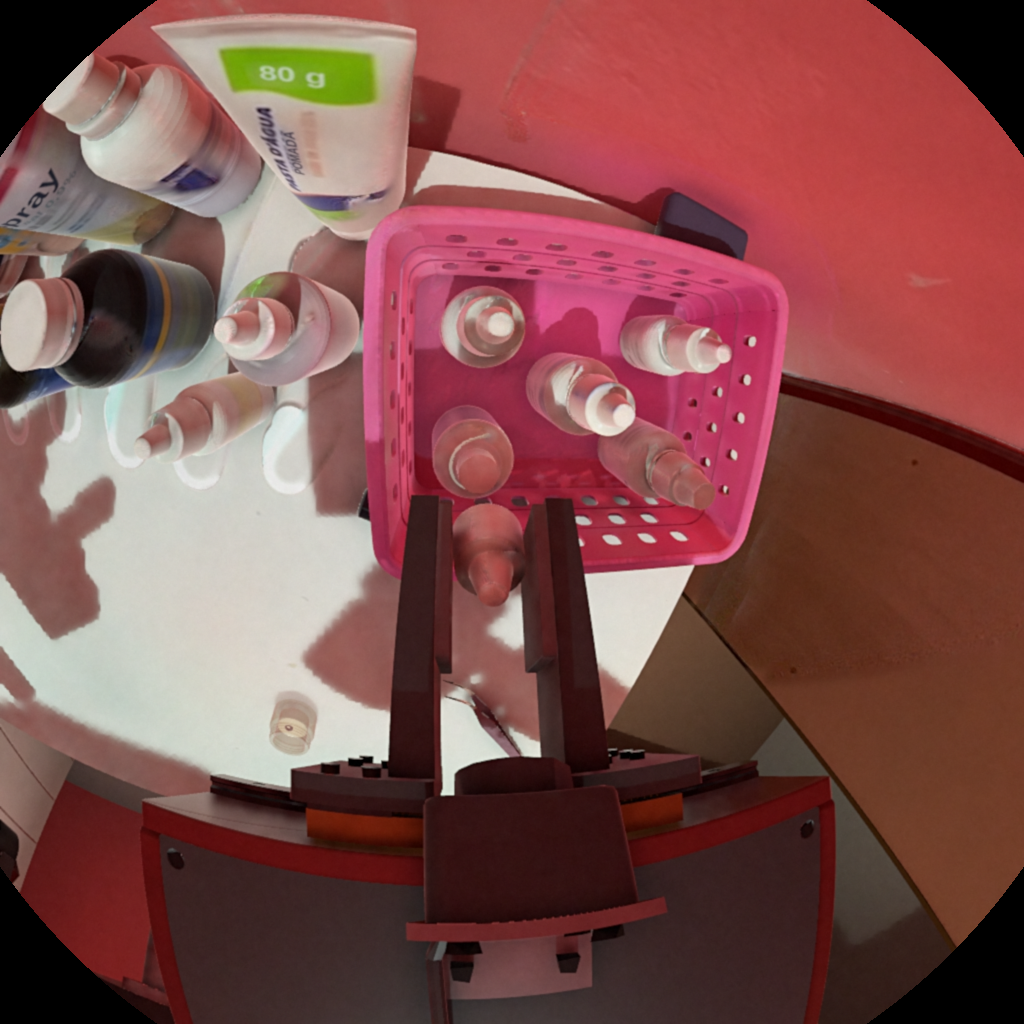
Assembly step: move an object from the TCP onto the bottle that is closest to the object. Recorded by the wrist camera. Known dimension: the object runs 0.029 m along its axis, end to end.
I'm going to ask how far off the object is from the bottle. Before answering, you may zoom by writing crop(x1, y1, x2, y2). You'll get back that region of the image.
crop(360, 430, 600, 670)
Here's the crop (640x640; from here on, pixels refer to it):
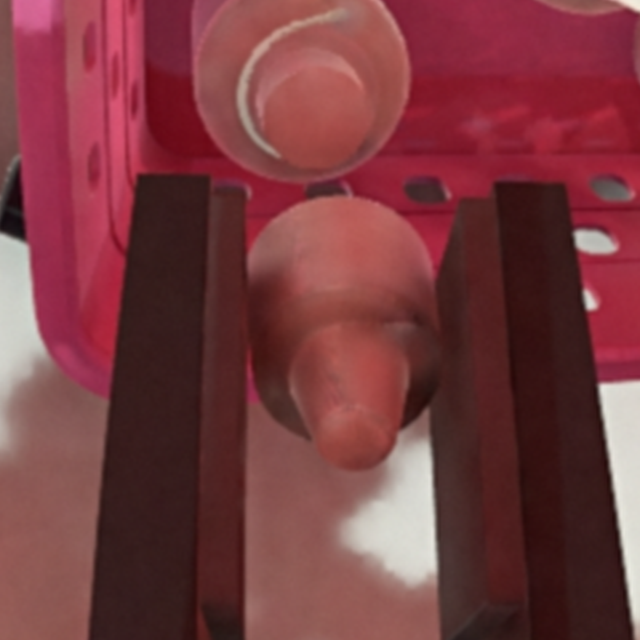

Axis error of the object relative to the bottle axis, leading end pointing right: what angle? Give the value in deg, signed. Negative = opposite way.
5

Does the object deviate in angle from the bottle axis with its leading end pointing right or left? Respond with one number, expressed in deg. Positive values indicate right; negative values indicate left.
5

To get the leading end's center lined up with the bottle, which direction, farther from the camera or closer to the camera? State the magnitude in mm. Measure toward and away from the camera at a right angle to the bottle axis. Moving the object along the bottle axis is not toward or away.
closer, 7.7 mm

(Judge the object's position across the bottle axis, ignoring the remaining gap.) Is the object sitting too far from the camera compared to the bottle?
Yes

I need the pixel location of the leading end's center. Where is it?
(337, 281)

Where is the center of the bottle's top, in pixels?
(316, 119)

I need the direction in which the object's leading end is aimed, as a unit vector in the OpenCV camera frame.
[-0.10, -0.41, 0.91]

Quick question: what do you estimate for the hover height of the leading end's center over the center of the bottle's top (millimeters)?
28.3 mm

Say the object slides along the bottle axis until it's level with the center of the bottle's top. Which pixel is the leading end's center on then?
(308, 182)
